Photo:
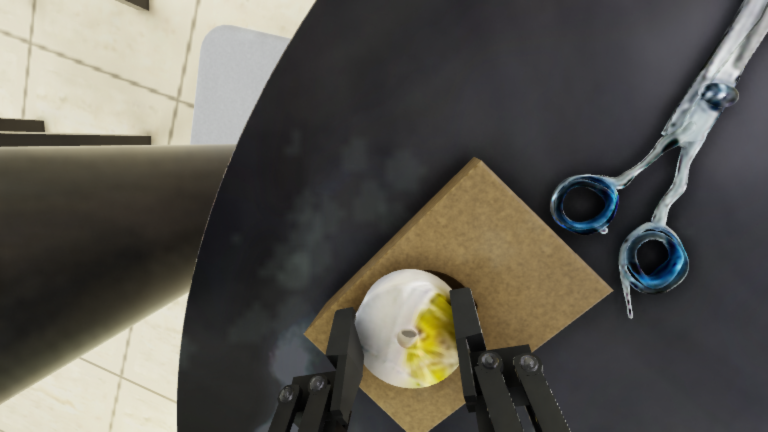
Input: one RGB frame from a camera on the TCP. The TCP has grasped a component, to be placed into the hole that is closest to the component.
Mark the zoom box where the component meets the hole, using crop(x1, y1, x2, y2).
crop(340, 192, 580, 432)
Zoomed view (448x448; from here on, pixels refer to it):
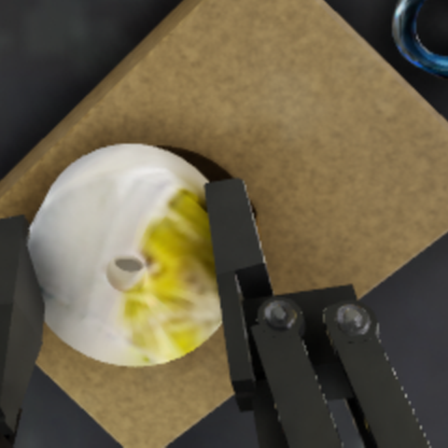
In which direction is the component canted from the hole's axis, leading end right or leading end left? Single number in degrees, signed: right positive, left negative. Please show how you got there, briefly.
Leading end at x=134, y=231
10 mm back along its center line: x=130, y=253
If it were straight, that would be at x=130, y=254
The difference has a component of 0.1 px left
At about 4.95 px/mm, that's 0.1 / 4.95 = 0.0 mm
Its rear end leans asin(0.0 / 10) = 0° that way
Answer: 0
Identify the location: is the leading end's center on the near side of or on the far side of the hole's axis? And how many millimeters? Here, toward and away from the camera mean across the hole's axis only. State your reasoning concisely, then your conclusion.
Leading end at x=134, y=231, hole at x=162, y=236
Gap along the axis ≈ 1.1 mm
Pushed straight in, it lands at x=135, y=229
Its miss has a component of 2.3 px to the near side
Scale that way ≈ 4.19 px/mm
Offset = 2.3 / 4.19 = 0.5 mm
Answer: Near side, 0.5 mm
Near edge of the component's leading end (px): x=146, y=142
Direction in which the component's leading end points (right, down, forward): [0.16, -0.18, 0.97]
